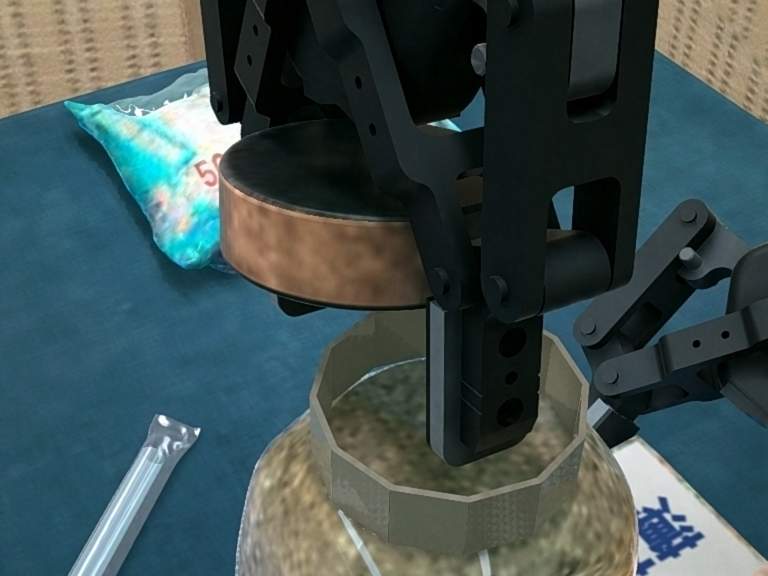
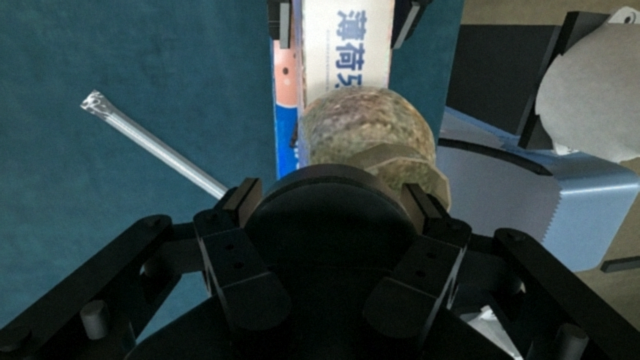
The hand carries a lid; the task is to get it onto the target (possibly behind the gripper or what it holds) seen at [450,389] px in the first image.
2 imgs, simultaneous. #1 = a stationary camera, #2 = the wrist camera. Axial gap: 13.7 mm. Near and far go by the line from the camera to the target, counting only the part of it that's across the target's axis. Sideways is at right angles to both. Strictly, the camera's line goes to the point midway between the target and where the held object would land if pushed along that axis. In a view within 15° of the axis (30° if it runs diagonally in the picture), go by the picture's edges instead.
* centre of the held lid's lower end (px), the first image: x=369, y=248
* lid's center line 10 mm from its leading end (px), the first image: x=371, y=206
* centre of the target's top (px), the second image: x=394, y=213
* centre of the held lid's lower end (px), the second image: x=329, y=238
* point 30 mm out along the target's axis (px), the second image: x=425, y=255
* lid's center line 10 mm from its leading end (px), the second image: x=329, y=251
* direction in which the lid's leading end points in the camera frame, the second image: [0.04, -0.30, 0.95]
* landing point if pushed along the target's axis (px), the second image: x=323, y=220
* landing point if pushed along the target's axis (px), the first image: x=368, y=295
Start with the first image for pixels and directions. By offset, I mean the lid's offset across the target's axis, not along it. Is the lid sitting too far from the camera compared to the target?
Yes
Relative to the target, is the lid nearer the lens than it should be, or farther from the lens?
Farther
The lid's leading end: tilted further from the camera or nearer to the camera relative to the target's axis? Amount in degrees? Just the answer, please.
16 degrees nearer
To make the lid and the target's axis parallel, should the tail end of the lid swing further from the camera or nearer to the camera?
nearer
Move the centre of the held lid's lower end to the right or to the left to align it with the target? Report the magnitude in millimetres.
18.8 mm right
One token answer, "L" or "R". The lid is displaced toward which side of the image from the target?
L
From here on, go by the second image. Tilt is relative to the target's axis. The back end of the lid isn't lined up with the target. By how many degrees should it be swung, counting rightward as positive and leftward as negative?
+7°
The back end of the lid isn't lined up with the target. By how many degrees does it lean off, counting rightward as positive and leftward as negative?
-7°
